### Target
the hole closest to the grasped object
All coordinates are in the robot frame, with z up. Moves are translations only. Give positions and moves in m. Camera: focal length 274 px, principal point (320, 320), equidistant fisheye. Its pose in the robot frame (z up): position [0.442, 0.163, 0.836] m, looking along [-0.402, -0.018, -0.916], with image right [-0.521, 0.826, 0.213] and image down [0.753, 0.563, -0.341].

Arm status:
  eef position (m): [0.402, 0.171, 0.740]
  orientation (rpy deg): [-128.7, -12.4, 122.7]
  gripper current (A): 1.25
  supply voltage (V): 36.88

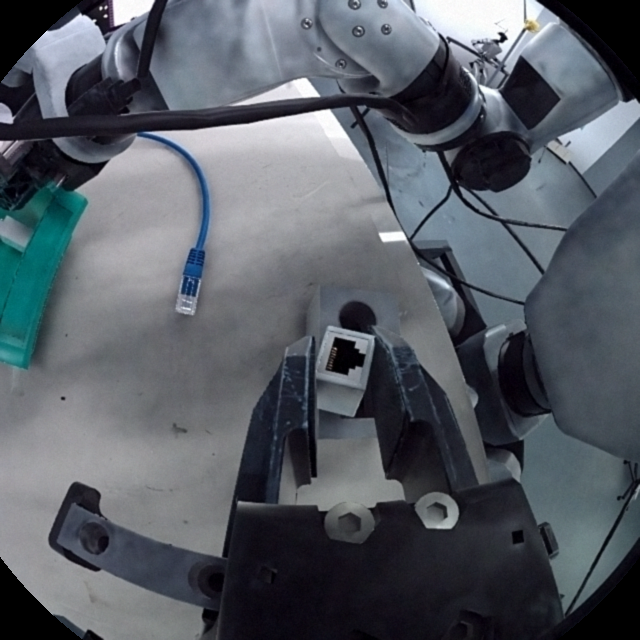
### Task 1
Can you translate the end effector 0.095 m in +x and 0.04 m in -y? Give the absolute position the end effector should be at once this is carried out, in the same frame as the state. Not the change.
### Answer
[0.497, 0.131, 0.740]

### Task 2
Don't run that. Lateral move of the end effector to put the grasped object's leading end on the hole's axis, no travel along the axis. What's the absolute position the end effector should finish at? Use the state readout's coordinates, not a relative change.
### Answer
[0.396, 0.181, 0.740]
